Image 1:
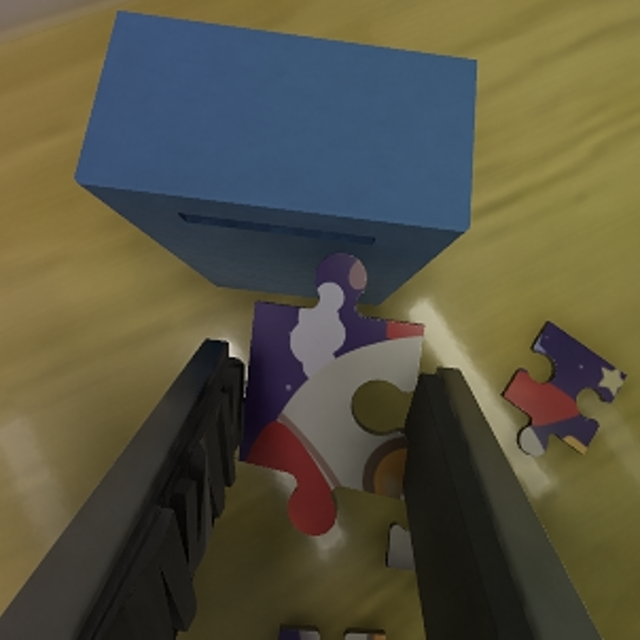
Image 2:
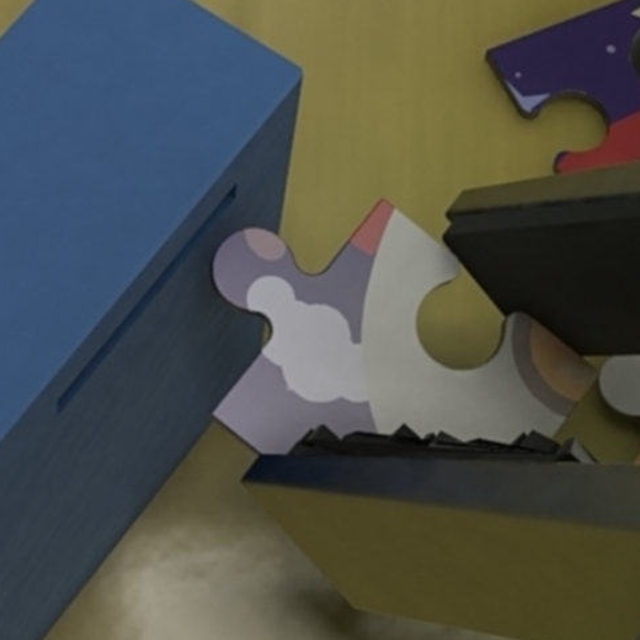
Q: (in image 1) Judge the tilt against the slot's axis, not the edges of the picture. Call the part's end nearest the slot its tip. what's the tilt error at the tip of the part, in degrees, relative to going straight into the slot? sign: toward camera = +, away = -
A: +14°
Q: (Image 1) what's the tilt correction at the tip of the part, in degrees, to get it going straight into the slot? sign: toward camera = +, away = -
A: -14°
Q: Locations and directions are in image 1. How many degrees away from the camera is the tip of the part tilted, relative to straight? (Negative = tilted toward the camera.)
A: -14°
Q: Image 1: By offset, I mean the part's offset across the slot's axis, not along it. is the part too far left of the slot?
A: no
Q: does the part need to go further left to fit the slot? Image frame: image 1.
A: yes
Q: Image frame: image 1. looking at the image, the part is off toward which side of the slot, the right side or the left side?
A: the right side
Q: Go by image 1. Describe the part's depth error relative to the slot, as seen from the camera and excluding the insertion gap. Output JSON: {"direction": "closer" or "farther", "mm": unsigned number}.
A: {"direction": "farther", "mm": 3.2}
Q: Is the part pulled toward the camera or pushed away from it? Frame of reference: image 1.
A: pushed
